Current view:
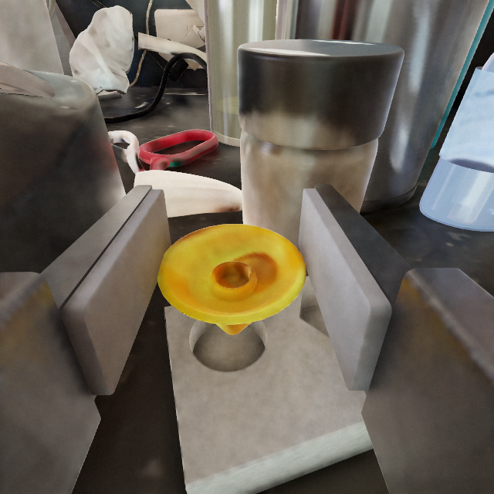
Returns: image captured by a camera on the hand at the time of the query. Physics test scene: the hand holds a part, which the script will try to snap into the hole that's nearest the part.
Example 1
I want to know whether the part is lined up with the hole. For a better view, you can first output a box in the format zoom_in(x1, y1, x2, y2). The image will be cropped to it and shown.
zoom_in(120, 250, 340, 470)
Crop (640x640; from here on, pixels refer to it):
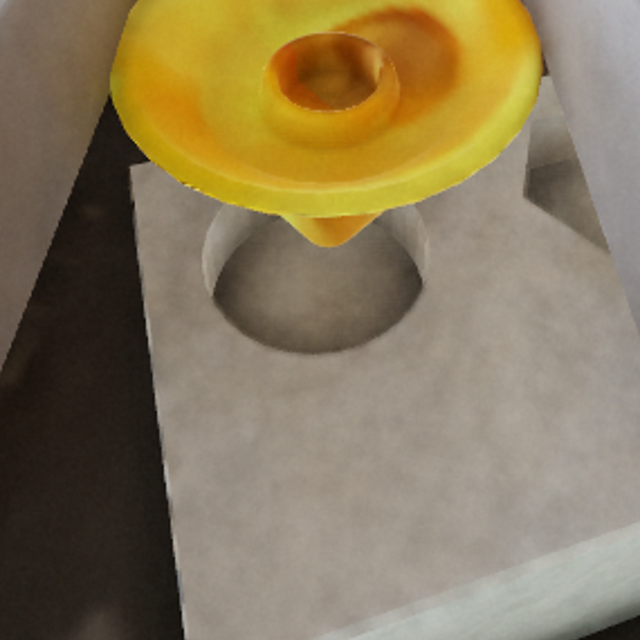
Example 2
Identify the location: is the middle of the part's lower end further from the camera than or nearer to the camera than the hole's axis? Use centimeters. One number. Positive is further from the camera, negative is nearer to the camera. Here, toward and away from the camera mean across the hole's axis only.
-0.5
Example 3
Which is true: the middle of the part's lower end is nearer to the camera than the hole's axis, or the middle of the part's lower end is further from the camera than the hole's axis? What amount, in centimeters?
Nearer, 0.5 cm
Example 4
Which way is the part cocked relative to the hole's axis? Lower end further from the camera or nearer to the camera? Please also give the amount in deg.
Nearer, 1 degree
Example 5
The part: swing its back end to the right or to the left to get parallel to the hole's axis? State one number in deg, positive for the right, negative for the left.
0
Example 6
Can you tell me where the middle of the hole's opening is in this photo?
[316, 248]
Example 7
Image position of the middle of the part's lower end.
[331, 169]
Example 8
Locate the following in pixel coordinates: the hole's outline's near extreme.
[319, 354]
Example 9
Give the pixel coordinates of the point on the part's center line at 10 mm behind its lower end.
[329, 96]
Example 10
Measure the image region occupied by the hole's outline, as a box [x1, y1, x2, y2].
[202, 161, 429, 354]
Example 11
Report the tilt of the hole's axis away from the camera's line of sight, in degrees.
36 degrees
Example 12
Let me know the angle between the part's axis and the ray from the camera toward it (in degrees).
41 degrees
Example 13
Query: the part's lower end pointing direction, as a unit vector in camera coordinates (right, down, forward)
[0.00, 0.79, 0.61]
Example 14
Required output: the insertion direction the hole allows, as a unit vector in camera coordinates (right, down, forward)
[-0.01, 0.78, 0.62]
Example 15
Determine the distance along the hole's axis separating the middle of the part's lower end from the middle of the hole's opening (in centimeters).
1.9 cm
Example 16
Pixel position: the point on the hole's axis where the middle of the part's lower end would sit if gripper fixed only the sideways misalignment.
[312, 134]
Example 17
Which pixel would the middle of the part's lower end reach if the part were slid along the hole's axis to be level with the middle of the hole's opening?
[334, 283]
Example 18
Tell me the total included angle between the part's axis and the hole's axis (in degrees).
1 degree
